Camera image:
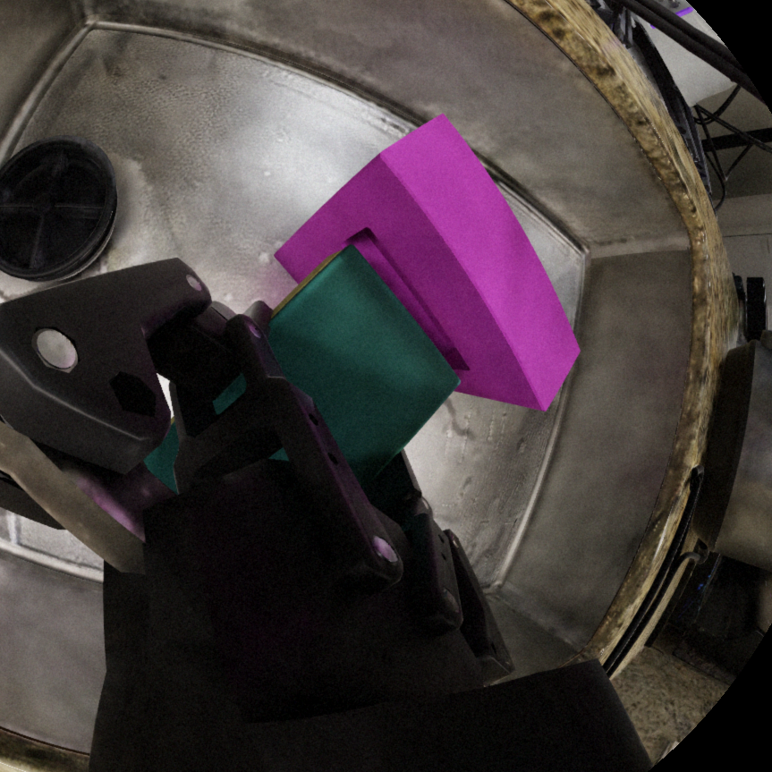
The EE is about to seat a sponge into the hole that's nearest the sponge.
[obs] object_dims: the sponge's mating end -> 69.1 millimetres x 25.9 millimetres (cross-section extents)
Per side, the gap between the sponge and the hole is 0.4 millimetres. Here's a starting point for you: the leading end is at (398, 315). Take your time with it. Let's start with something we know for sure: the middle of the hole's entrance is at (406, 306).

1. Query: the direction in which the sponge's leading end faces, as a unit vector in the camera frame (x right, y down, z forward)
[0.69, -0.72, 0.07]
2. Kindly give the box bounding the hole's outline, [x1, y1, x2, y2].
[338, 226, 472, 371]
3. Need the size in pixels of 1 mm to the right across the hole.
2.5
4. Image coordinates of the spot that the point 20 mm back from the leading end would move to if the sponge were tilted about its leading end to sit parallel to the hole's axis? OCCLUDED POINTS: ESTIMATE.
(364, 350)
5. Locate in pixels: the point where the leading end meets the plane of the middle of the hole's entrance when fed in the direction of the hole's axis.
(408, 305)
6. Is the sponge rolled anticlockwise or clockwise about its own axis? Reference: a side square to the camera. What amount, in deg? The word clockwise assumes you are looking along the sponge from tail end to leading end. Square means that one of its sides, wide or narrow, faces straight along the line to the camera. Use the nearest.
21 degrees clockwise
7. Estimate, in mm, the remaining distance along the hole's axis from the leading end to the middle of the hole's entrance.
6.3 mm
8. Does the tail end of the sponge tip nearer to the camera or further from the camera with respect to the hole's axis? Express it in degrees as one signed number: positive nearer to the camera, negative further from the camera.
-6
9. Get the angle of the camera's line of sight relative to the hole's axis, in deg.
63
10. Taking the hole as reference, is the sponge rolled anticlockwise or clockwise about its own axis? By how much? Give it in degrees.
1 degree clockwise
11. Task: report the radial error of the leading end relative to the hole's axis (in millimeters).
1.5
